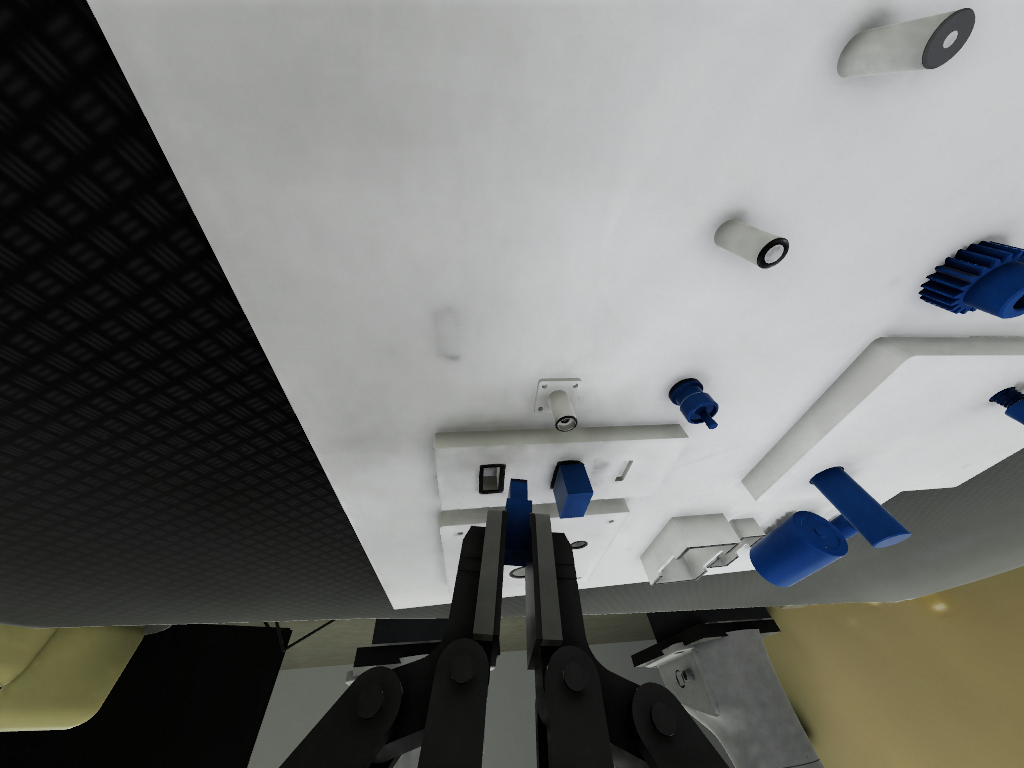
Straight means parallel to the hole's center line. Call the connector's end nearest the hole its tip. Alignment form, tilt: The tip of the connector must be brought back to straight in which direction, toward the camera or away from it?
The tip must be brought back 7° toward the camera.
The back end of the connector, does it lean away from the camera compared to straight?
No
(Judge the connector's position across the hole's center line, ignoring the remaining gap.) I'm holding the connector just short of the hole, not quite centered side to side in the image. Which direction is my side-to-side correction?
Leftward.
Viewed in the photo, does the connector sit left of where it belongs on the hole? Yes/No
No
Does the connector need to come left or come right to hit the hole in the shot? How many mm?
Left, 10 mm
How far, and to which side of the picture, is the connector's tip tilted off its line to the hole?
8° to the right
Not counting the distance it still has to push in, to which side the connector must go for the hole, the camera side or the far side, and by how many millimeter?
To the far side, 14 mm.
